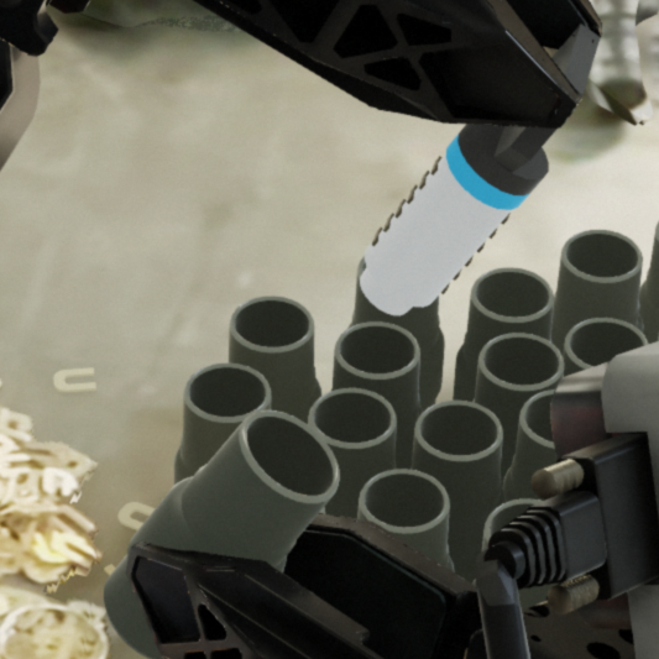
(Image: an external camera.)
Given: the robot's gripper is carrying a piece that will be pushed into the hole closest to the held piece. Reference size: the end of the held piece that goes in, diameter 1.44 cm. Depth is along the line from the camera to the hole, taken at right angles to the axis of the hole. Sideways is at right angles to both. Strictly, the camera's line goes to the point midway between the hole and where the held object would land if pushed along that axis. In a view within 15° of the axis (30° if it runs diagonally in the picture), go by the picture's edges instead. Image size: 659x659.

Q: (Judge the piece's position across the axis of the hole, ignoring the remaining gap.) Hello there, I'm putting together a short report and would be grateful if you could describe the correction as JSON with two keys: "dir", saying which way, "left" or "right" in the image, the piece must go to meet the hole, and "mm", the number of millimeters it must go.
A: {"dir": "right", "mm": 5.6}
